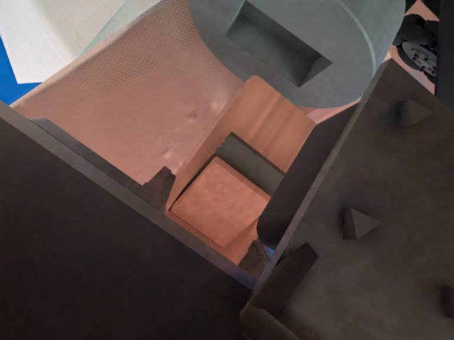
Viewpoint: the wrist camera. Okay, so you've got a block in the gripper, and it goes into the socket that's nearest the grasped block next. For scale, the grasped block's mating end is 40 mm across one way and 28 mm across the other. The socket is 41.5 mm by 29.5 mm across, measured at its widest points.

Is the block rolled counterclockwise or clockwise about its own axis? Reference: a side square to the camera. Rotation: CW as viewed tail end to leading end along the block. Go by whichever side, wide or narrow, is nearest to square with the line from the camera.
Clockwise
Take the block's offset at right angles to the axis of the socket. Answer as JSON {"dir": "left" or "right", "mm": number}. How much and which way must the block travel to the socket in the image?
{"dir": "left", "mm": 14}
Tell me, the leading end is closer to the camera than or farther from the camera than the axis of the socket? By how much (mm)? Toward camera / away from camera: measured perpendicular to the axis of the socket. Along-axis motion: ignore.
Farther, 22 mm
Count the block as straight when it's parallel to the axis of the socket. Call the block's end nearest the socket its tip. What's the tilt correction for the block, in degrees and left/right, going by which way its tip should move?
5° left
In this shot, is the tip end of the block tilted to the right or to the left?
It's tilted to the right.
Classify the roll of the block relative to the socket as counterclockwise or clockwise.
Clockwise
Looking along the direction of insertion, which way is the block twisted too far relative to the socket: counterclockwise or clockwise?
clockwise
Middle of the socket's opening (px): (274, 48)
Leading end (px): (276, 110)
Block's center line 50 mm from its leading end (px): (217, 197)
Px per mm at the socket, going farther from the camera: 1.4
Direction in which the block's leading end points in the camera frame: [0.55, -0.80, 0.25]
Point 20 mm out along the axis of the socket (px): (252, 86)
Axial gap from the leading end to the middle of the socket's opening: 13 mm
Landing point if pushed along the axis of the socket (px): (289, 87)
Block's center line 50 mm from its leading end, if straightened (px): (225, 202)
